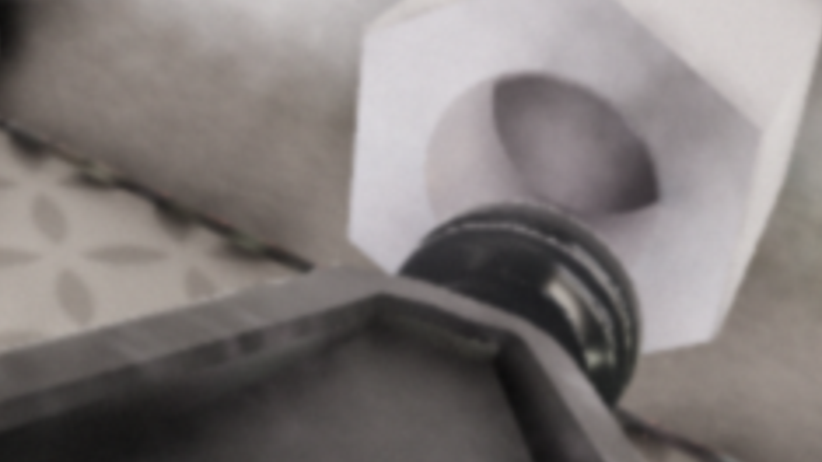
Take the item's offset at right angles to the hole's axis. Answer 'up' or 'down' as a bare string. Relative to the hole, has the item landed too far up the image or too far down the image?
down

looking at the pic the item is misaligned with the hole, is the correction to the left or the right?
to the left
